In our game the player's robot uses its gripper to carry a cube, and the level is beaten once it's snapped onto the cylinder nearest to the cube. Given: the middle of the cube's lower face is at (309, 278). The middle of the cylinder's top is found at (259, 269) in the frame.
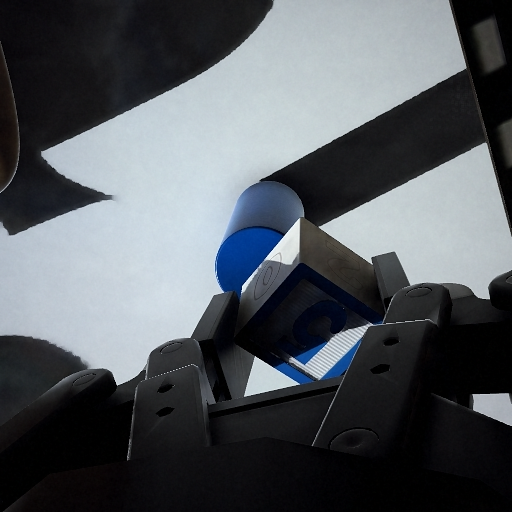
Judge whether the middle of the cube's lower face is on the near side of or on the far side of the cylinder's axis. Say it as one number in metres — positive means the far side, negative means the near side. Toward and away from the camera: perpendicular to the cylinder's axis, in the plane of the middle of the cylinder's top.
-0.0045
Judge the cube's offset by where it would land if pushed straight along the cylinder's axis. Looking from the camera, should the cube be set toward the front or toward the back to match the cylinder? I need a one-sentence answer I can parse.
It should be set toward the back.
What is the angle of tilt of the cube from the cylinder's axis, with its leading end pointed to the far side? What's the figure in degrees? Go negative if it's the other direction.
-5
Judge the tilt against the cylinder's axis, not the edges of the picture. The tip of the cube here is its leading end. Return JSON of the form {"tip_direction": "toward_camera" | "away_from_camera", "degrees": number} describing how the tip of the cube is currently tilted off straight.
{"tip_direction": "toward_camera", "degrees": 5}
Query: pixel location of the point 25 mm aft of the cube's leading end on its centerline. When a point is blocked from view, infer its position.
(311, 323)
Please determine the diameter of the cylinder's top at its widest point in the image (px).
89 px
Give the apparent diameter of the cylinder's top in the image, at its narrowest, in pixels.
83 px
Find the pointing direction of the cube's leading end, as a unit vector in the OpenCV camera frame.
[0.06, -0.44, 0.90]
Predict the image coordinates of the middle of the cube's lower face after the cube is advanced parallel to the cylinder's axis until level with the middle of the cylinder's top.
(308, 260)
